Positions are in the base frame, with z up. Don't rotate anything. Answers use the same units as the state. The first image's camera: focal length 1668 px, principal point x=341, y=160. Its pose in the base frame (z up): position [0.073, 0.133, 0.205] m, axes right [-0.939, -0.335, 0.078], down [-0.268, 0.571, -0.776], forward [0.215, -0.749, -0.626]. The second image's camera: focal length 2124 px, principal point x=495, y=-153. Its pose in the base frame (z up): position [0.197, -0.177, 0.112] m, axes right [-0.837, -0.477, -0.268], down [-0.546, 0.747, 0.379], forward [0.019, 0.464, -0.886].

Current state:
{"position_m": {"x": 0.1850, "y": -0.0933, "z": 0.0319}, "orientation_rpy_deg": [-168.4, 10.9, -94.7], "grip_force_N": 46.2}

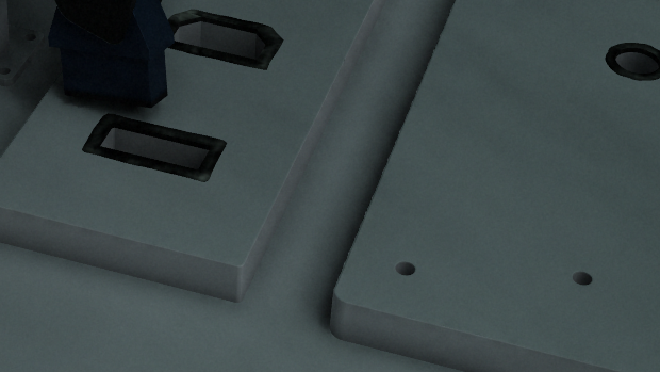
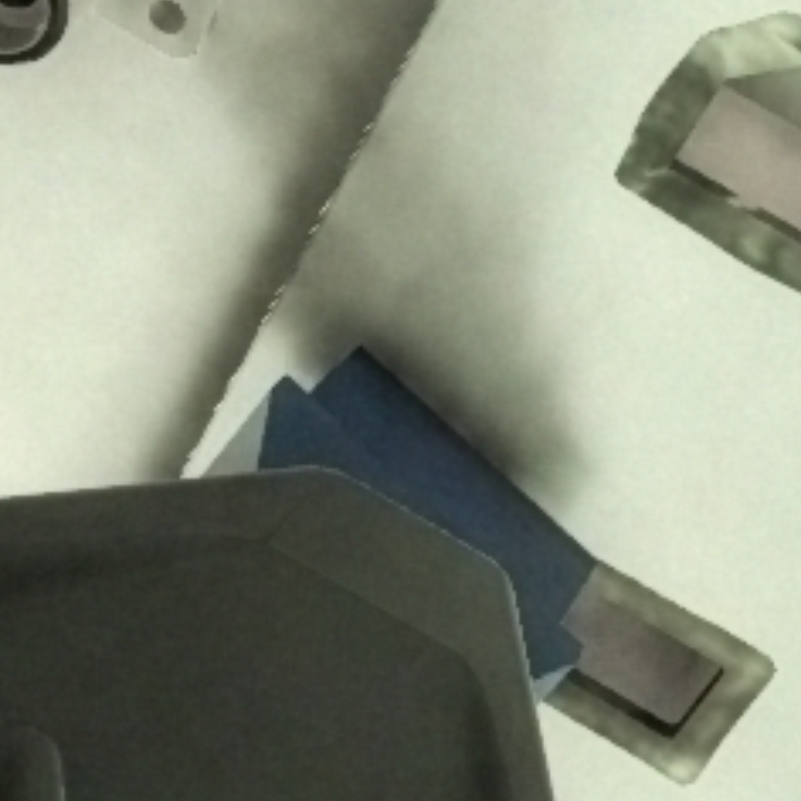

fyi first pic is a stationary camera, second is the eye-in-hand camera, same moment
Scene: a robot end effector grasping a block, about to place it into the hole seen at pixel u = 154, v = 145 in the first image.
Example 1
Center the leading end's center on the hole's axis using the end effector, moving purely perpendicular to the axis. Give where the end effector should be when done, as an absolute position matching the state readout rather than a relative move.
{"x": 0.1740, "y": -0.0864, "z": 0.0319}
